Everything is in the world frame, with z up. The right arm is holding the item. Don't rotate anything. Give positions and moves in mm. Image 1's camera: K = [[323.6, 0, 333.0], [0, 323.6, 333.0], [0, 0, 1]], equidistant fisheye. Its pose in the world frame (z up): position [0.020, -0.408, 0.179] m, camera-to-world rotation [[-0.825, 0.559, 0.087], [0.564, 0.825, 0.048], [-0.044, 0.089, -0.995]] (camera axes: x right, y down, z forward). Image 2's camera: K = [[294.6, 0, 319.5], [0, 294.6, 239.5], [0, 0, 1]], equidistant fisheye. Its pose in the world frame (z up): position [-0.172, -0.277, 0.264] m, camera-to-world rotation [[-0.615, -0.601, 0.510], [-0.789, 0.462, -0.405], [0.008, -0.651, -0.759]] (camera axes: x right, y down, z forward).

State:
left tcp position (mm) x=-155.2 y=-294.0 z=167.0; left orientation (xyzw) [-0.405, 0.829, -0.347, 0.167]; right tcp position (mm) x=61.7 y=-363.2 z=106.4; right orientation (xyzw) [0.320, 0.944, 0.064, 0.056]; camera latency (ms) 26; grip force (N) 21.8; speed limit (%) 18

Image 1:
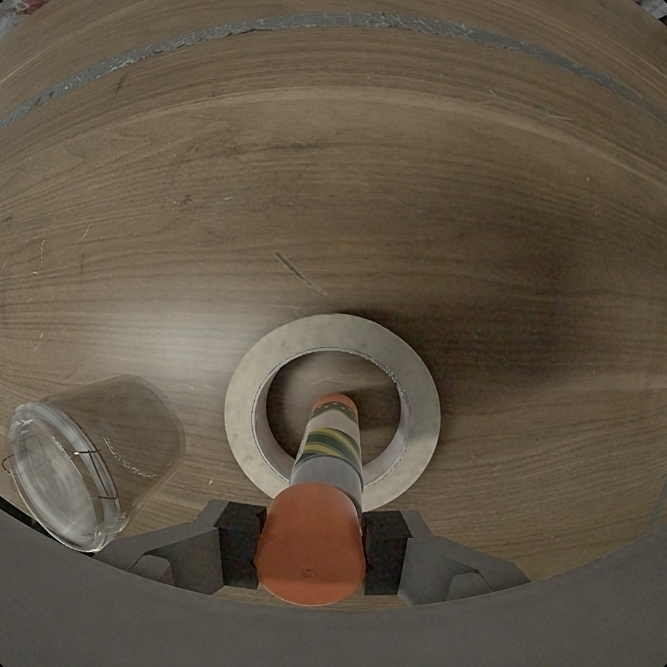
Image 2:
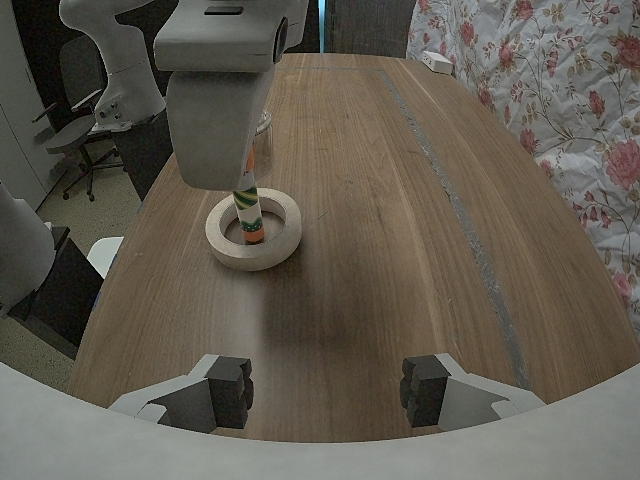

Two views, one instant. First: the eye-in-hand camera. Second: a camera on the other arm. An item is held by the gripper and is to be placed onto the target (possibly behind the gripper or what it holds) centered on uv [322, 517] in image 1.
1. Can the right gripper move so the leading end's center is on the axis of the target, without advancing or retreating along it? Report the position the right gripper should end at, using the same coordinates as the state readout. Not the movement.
x=60.0 y=-361.1 z=106.4
